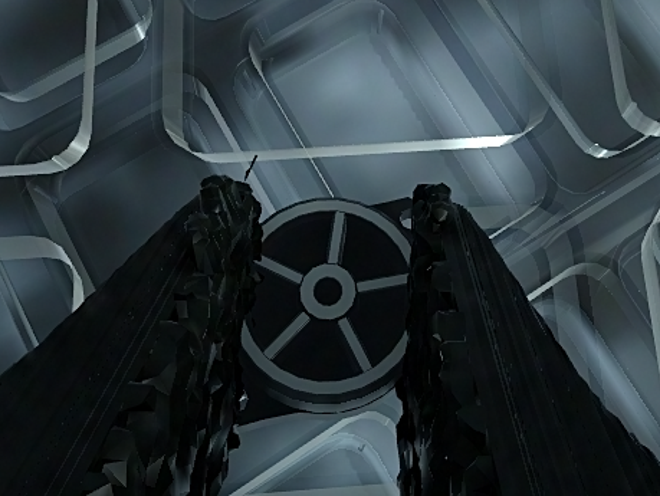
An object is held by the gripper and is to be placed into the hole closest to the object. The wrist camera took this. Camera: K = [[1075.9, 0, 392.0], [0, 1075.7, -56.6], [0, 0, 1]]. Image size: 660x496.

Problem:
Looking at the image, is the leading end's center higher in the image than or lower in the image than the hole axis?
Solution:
Higher

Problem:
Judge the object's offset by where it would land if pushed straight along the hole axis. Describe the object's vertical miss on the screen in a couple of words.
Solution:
Too far up

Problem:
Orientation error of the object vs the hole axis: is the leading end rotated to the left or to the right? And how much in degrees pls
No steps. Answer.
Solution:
Left, 1°

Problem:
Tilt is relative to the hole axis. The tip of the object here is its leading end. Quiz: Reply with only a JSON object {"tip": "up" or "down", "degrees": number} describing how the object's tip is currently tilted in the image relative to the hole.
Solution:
{"tip": "down", "degrees": 11}

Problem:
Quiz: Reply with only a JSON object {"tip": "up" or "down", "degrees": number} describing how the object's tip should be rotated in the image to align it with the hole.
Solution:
{"tip": "up", "degrees": 11}
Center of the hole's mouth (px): (372, 348)
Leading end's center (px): (327, 313)
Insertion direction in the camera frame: [-0.03, 0.41, 0.91]
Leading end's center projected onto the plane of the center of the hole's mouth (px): (328, 315)
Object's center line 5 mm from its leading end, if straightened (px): (326, 307)
